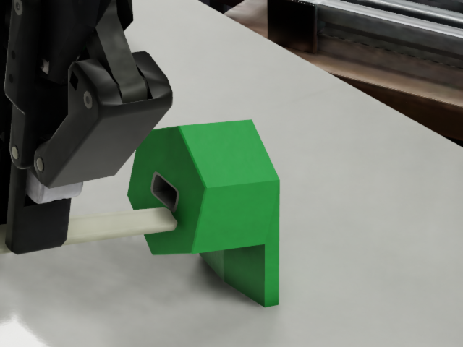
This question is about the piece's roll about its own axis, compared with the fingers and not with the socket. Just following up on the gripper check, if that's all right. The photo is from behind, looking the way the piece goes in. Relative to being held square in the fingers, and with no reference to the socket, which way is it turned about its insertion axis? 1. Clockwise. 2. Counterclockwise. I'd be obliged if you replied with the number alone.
1
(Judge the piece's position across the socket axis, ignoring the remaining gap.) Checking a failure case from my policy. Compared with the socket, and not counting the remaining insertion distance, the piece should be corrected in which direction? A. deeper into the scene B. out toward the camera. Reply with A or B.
A
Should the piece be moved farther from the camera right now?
Yes
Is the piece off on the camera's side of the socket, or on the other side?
the camera's side
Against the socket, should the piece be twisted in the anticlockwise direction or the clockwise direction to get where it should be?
anticlockwise
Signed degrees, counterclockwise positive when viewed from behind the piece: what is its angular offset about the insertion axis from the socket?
-16
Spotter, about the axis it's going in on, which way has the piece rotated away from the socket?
Clockwise
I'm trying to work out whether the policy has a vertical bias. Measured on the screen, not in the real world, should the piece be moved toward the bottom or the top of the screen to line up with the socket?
Top
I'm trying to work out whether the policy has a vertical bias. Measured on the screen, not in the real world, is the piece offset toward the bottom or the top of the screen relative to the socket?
Bottom
